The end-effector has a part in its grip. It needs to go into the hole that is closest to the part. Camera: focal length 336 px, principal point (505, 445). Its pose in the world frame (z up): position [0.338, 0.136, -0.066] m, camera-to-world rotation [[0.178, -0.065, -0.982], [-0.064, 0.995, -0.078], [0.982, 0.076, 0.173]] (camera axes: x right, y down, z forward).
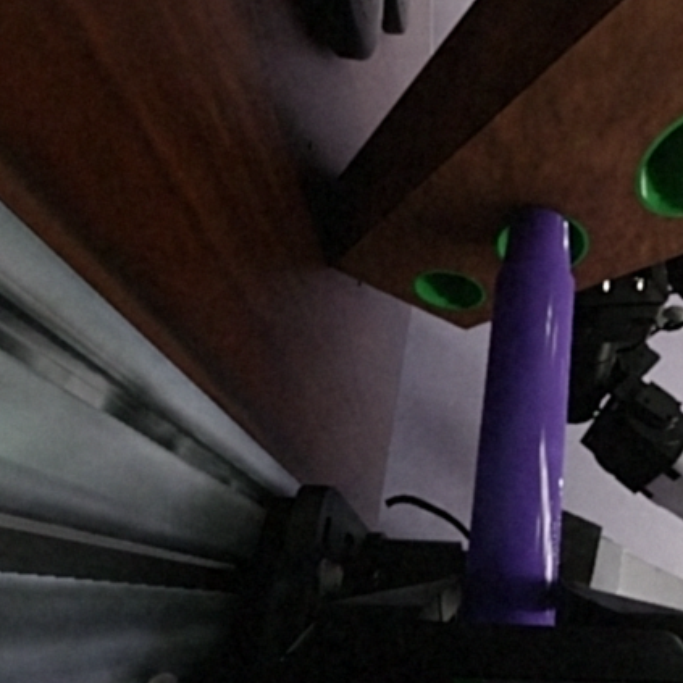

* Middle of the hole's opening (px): (540, 247)
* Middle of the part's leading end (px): (538, 230)
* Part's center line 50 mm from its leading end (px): (529, 350)
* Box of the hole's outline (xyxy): [498, 215, 584, 272]
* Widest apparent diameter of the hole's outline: 86 px
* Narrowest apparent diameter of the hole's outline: 57 px
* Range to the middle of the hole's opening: 17.2 cm
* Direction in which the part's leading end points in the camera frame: [0.08, -0.99, 0.07]
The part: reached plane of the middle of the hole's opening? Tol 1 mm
Yes
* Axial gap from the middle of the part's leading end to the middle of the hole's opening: 1 mm
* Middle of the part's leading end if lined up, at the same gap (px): (540, 249)
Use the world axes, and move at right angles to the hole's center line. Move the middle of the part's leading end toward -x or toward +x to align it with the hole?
-x
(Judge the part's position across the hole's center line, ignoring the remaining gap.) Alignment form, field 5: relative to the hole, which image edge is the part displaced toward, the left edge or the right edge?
Left edge
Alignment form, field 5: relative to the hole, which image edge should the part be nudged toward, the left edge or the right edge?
Right edge
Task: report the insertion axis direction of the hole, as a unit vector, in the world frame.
[0.00, -1.00, 0.00]
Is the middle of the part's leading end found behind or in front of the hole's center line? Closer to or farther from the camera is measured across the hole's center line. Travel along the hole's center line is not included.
In front
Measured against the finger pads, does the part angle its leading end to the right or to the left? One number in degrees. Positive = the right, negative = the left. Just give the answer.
2
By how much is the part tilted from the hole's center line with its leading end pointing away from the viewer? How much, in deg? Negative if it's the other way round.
0
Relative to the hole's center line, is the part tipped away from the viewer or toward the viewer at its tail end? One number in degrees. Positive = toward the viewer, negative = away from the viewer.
0
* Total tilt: 1°
